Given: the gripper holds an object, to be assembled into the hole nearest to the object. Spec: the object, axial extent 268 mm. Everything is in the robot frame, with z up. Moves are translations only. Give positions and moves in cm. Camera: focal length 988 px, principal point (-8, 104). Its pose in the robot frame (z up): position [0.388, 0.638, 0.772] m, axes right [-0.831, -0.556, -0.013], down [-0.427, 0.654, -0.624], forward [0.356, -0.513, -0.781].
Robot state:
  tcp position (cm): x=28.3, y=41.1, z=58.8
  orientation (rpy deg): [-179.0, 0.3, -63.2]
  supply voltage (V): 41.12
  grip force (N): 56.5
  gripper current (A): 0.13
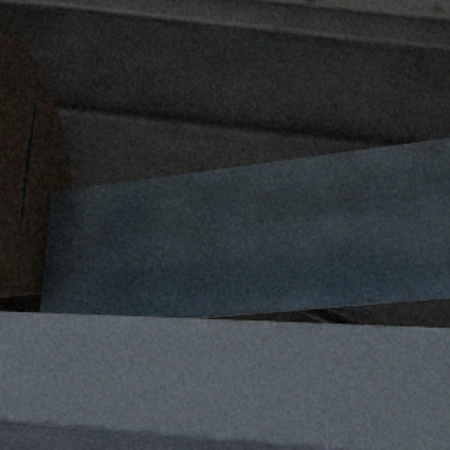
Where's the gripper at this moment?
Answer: x=28.3, y=41.1, z=58.8
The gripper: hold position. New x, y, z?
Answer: x=28.3, y=41.1, z=58.8
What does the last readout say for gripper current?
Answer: 0.13 A
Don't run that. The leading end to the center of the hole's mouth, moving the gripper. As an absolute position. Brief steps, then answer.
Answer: Now at x=28.3, y=41.1, z=58.8
Move by x=1.8, y=-1.7, z=1.7
x: 28.3 + 1.8 = 30.1
y: 41.1 - 1.7 = 39.4
z: 58.8 + 1.7 = 60.5
Final answer: x=30.1, y=39.4, z=60.5
